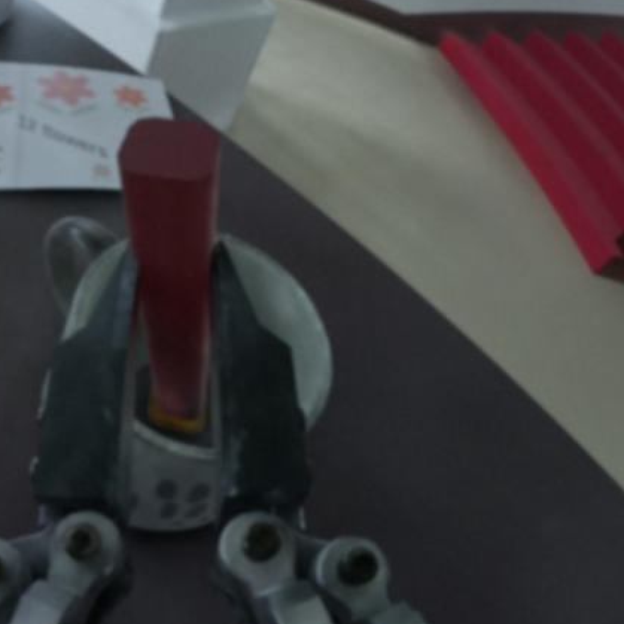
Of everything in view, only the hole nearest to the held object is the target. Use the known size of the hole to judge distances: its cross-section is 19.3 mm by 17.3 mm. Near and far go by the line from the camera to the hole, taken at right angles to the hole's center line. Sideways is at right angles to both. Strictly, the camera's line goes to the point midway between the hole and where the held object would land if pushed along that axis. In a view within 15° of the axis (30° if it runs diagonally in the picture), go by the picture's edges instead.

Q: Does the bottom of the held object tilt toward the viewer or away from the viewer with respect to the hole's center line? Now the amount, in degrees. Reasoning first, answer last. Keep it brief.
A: Bottom at (181, 400)
50 mm back along its center line: (177, 338)
If it were straight, that would be at (227, 326)
The difference has a component of 31.2 px toward the viewer
At about 2.84 px/mm, that's 31.2 / 2.84 = 11.0 mm
Its rear end leans asin(11.0 / 50) = 13° that way, so its bottom points away from the viewer
Answer: Away, 13°
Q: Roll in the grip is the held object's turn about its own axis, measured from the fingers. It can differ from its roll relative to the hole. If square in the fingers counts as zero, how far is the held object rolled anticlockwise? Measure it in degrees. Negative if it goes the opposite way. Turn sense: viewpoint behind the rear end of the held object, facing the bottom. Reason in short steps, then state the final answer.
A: Across its bottom, its midline runs from (159, 395) to (203, 404)
Square in the fingers, that would run from (158, 400) to (203, 400)
So it's rolled about 12° clockwise
Answer: -12
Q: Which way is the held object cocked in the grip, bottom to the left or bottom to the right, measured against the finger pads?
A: Right
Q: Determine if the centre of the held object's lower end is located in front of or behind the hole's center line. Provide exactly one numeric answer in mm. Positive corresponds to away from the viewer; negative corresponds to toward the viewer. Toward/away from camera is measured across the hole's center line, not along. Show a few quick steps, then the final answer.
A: Bottom at (181, 400), hole at (178, 405)
Gap along the axis ≈ 18.4 mm
Pushed straight in, it lands at (168, 419)
Its miss has a component of 16.7 px toward the viewer
Scale that way ≈ 2.23 px/mm
Offset = 16.7 / 2.23 = 7.5 mm
Answer: -7.5
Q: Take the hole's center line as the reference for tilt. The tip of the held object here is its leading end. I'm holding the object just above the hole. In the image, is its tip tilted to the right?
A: Yes
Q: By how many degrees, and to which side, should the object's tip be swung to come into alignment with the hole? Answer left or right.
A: 11 degrees, left
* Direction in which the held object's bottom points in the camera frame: [-0.05, 0.53, 0.85]
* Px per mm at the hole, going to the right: 2.5
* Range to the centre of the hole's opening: 21.5 cm
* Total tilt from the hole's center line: 17°
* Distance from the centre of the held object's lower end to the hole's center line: 7.5 mm
